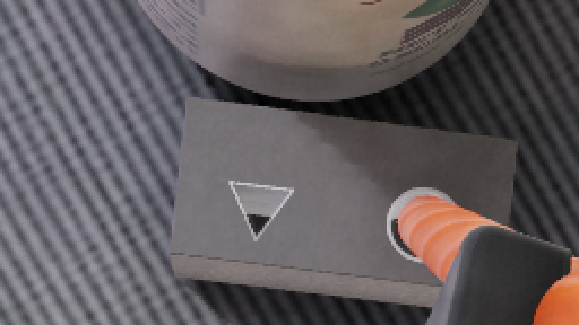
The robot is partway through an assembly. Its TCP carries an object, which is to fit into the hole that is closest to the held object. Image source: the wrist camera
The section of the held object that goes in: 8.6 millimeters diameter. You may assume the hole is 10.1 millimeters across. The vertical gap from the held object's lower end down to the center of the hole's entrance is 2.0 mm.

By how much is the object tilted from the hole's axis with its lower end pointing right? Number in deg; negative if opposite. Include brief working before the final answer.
Lower end at x=426, y=224
50 mm back along its center line: x=452, y=242
If it were straight, that would be at x=470, y=178
The difference has a component of 16.9 px left
At about 8.14 px/mm, that's 16.9 / 8.14 = 2.1 mm
Its back end leans asin(2.1 / 50) = 2° that way, so its lower end points right
Answer: 2
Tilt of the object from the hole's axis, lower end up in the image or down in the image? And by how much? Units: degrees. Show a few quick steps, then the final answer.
Lower end at x=426, y=224
50 mm back along its center line: x=452, y=242
If it were straight, that would be at x=470, y=178
The difference has a component of 63.1 px down in the image
At about 8.17 px/mm, that's 63.1 / 8.17 = 7.7 mm
Its back end leans asin(7.7 / 50) = 9° that way, so its lower end points up in the image
Answer: up, 9°
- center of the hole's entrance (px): x=424, y=224
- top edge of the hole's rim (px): x=424, y=190
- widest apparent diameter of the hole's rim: 68 px
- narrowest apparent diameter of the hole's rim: 67 px
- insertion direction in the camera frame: [-0.14, 0.01, 0.99]
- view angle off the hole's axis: 9°
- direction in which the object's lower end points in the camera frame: [-0.09, -0.14, 0.99]
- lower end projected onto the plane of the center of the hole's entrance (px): x=425, y=225
